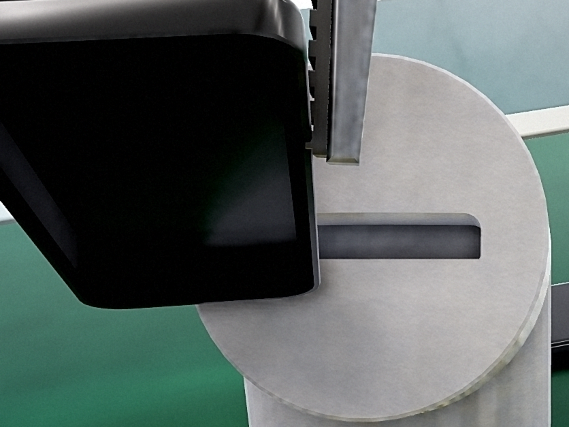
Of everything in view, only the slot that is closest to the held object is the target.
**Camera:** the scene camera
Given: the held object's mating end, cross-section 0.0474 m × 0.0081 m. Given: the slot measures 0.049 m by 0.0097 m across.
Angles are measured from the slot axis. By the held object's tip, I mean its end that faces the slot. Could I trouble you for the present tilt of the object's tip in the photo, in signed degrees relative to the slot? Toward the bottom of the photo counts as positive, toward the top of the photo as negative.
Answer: +12°

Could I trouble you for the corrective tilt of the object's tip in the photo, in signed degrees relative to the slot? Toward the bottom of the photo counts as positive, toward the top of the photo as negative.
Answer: -12°

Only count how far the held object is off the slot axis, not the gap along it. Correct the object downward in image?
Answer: No

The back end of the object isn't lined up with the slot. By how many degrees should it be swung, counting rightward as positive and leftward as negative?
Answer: -11°

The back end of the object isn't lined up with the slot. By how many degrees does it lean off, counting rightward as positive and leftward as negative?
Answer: +11°

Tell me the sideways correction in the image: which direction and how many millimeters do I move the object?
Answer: Right, 32 mm

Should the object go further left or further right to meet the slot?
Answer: right

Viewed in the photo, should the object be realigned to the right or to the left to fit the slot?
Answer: Right

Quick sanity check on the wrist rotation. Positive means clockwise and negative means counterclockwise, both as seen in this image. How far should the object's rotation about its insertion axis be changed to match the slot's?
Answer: 6°

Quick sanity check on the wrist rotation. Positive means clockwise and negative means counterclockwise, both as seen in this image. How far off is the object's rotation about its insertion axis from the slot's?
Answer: -6°

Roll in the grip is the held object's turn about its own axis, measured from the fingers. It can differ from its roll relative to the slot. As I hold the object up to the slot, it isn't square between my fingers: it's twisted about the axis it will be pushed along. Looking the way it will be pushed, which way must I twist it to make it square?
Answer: Clockwise

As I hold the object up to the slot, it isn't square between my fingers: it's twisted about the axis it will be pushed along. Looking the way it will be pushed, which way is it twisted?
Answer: Counterclockwise

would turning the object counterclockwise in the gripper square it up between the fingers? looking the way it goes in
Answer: no
